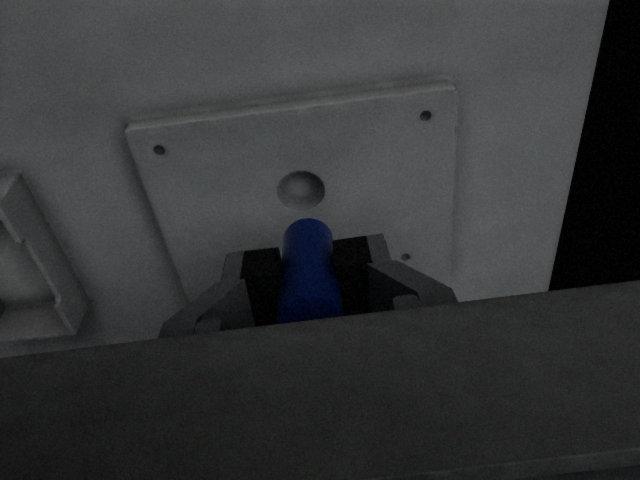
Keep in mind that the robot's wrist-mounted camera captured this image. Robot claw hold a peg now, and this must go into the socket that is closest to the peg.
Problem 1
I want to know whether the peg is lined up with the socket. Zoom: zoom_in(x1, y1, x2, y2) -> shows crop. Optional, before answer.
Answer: zoom_in(160, 140, 500, 480)
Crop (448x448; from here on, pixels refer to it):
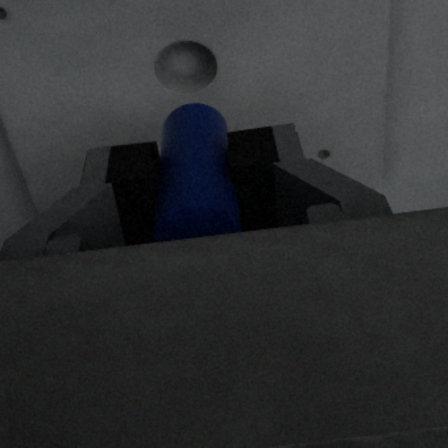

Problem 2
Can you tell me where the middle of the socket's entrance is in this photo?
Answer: (185, 68)

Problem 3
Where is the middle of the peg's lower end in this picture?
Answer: (195, 133)

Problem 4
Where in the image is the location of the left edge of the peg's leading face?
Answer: (161, 134)

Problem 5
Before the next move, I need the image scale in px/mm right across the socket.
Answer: 3.6

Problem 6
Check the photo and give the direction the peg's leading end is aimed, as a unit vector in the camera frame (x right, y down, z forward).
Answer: [-0.03, -0.40, 0.91]

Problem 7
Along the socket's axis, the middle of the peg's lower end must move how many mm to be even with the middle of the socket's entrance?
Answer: 28.5 mm

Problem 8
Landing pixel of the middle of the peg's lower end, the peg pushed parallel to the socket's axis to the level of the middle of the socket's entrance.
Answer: (191, 68)

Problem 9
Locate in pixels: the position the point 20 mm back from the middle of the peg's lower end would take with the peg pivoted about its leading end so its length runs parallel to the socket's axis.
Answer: (198, 189)

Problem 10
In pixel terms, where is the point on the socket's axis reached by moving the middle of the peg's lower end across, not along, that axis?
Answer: (188, 132)

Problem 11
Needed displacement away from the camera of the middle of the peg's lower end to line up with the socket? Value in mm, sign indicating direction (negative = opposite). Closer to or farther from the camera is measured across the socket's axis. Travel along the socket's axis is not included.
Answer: -0.3

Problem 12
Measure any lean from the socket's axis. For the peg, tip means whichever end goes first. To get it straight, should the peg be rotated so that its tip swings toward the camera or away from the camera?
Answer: Toward the camera

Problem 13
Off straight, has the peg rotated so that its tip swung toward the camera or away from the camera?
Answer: Away from the camera

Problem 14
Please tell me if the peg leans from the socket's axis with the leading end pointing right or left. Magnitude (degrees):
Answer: 1 deg right
